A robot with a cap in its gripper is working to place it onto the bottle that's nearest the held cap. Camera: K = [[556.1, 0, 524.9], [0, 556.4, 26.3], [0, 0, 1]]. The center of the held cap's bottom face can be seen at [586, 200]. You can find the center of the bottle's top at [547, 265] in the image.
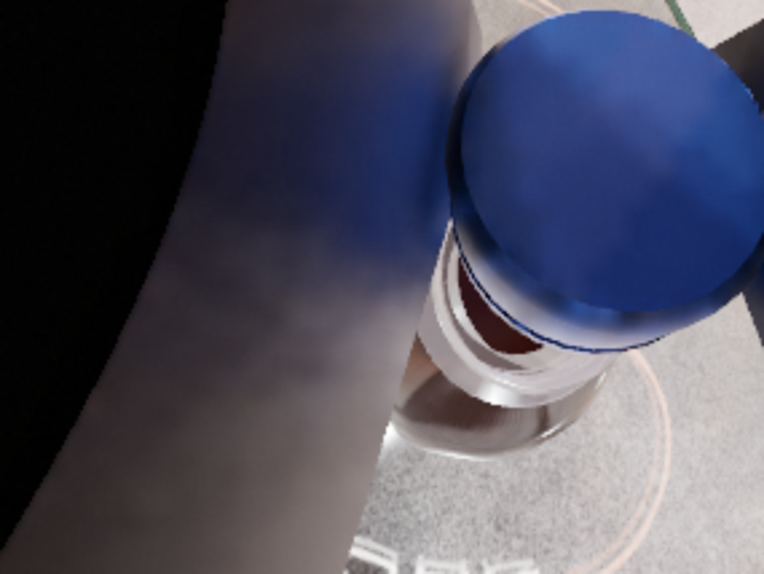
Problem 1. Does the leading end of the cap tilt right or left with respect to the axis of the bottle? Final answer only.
Right
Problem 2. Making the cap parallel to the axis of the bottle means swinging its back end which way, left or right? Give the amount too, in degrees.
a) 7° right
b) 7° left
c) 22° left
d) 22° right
a
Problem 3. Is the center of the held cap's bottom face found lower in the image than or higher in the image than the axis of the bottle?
Higher
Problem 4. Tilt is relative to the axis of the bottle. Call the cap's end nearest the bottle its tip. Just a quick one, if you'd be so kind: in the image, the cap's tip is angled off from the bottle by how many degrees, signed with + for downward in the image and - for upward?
+6°
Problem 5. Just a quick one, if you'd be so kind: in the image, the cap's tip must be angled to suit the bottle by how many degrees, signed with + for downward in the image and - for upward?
-6°
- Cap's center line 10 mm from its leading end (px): [600, 172]
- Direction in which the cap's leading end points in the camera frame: [-0.05, 0.54, 0.84]
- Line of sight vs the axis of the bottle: 13°
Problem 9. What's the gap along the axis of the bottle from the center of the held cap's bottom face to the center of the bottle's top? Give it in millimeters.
Can't tell exactly when looking along the axis: about 2 to 13 mm. A side view would help.
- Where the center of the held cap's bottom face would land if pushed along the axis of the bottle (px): [572, 208]
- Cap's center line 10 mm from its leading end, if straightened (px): [613, 183]
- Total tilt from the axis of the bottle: 9°
